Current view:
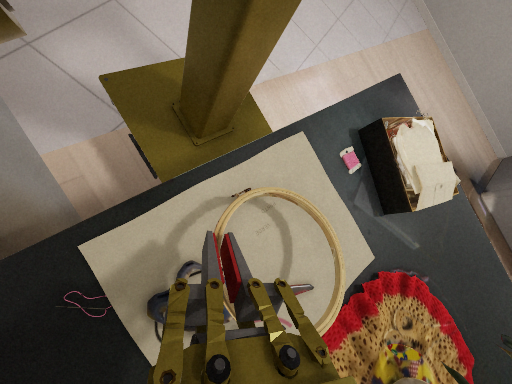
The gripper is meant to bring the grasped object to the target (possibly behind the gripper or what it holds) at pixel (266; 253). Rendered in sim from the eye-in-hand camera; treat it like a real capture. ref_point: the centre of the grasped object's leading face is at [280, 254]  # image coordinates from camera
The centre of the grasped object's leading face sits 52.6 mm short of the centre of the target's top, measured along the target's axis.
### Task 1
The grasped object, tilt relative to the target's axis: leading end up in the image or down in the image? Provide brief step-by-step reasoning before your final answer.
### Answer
Leading end at [280, 254]
10 mm back along its center line: [285, 252]
If it were straight, that would be at [285, 254]
The difference has a component of 2.5 px up in the image
At about 1.01 px/mm, that's 2.5 / 1.01 = 2.5 mm
Its tail end leans asin(2.5 / 10) = 14° that way, so its leading end points down in the image
Final answer: down

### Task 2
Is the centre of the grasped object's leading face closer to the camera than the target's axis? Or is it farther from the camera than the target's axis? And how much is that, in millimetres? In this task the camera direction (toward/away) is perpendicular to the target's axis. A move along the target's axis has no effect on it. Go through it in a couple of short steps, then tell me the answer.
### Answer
Leading end at [280, 254], target at [266, 253]
Gap along the axis ≈ 52.6 mm
Pushed straight on, it lands at [259, 251]
Its miss has a component of 6.8 px closer to the camera
Scale that way ≈ 0.7 px/mm
Offset = 6.8 / 0.7 = 9.7 mm
Final answer: closer, 9.7 mm

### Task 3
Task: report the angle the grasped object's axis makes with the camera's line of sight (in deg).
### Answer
32°

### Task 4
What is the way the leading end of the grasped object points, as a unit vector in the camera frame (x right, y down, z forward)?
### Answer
[-0.41, 0.42, 0.81]
